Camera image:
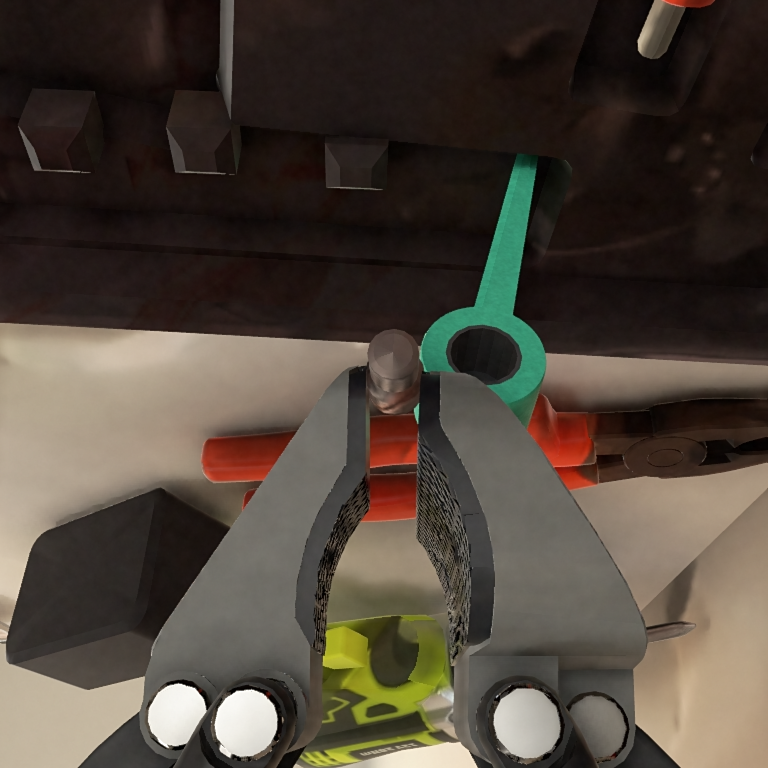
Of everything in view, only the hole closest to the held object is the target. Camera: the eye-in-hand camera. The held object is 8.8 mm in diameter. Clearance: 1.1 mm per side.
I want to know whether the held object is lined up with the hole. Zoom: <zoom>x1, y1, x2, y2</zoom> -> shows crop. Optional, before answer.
<zoom>180, 150, 590, 560</zoom>
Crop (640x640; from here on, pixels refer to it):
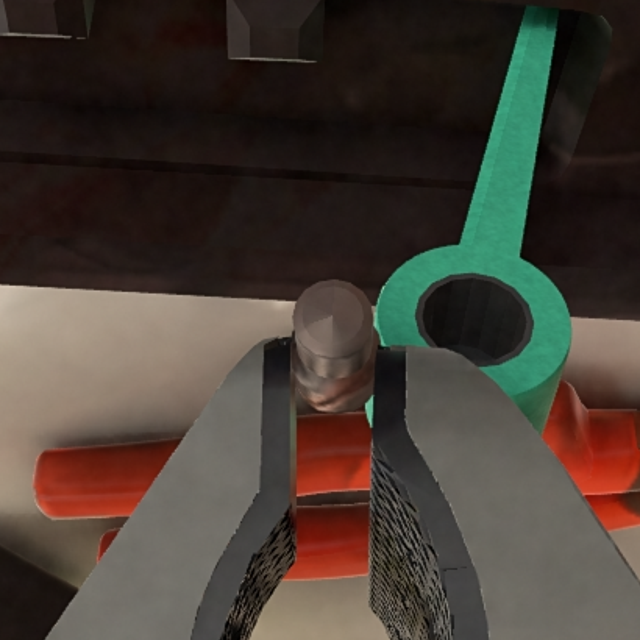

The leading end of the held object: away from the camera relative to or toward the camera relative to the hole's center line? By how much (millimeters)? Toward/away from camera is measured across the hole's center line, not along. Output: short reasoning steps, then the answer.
Leading end at (336, 373), hole at (474, 318)
Gap along the axis ≈ 1.5 mm
Pushed straight in, it lands at (336, 381)
Its miss has a component of 84.2 px toward the camera
Scale that way ≈ 7.68 px/mm
Offset = 84.2 / 7.68 = 11.0 mm
Answer: toward, 11.0 mm

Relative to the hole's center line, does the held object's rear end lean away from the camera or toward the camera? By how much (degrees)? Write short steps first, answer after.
Leading end at (336, 373)
20 mm back along its center line: (332, 316)
If it were straight, that would be at (349, 244)
The difference has a component of 63.9 px toward the camera
At about 8.76 px/mm, that's 63.9 / 8.76 = 7.3 mm
Its rear end leans asin(7.3 / 20) = 21° that way, so its leading end points away from the camera
Answer: toward, 21°

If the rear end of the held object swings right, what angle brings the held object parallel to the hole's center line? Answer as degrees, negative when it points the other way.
1
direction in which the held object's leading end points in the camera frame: [0.03, 0.25, 0.97]
